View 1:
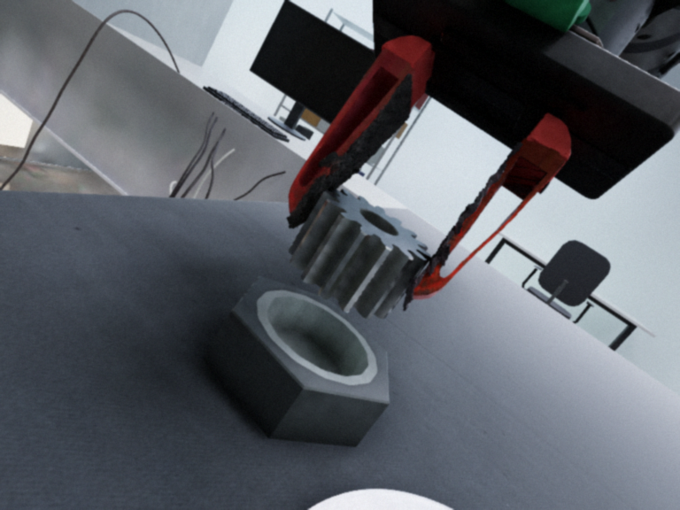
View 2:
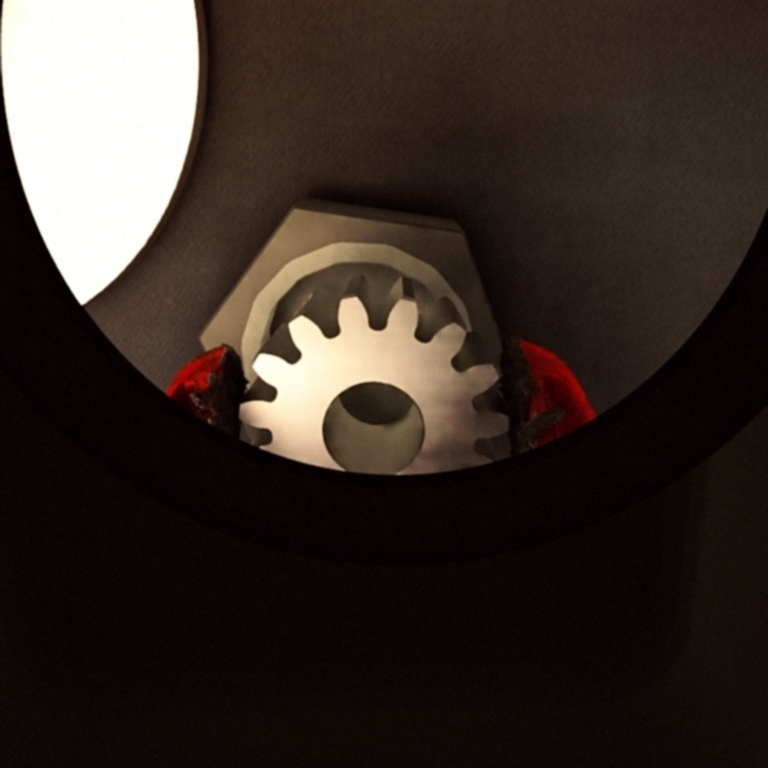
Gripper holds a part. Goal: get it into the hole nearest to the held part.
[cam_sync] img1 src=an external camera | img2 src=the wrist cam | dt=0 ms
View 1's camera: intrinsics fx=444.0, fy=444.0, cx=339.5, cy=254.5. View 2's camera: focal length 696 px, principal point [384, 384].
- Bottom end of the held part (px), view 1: [340, 279]
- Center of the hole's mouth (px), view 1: [319, 333]
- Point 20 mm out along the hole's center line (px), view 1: [347, 291]
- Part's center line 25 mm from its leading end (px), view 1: [378, 222]
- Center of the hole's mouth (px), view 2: [359, 359]
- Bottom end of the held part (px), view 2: [377, 386]
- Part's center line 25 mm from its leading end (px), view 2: [373, 430]
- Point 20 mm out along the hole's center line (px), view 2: [356, 390]
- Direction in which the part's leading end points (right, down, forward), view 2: [0.01, -0.27, 0.96]
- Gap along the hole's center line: 2.3 cm
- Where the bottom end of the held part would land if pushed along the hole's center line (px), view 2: [377, 352]
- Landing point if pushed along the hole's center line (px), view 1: [308, 327]

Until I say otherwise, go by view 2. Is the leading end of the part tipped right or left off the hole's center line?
Right

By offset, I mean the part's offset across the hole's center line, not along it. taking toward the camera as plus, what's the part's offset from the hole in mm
+2 mm

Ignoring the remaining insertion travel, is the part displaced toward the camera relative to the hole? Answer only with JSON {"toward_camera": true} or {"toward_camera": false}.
{"toward_camera": true}

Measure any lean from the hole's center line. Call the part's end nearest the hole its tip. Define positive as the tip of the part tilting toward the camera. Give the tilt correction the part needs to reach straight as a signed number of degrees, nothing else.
3.8

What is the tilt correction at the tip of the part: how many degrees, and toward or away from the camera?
3.8° toward the camera

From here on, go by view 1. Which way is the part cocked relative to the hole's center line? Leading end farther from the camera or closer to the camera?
Farther

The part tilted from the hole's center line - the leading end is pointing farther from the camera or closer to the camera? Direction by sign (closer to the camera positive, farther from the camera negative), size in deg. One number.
-4.1
